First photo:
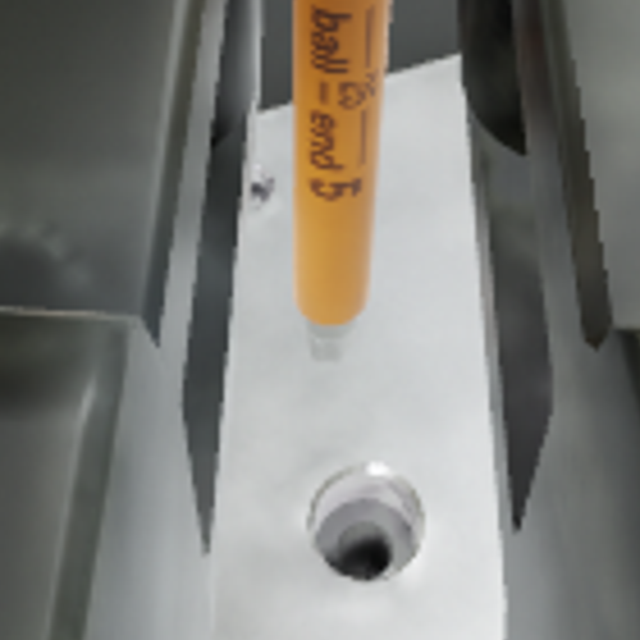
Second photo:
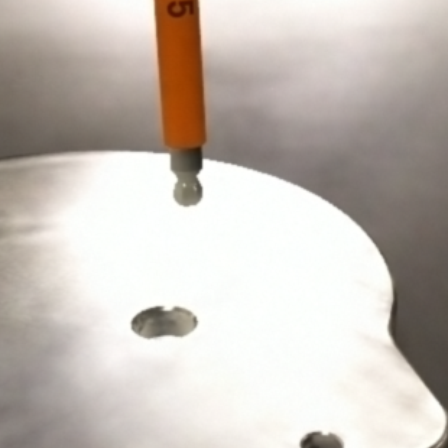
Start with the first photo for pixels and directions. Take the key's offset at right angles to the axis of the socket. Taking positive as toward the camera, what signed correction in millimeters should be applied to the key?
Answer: +4.7 mm
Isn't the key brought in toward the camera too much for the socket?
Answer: No
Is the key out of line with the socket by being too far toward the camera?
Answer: No
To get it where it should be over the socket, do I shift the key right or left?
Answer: right
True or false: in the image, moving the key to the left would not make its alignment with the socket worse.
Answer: False
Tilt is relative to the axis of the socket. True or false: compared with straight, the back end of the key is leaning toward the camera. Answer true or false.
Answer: true
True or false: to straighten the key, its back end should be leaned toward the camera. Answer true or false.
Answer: false
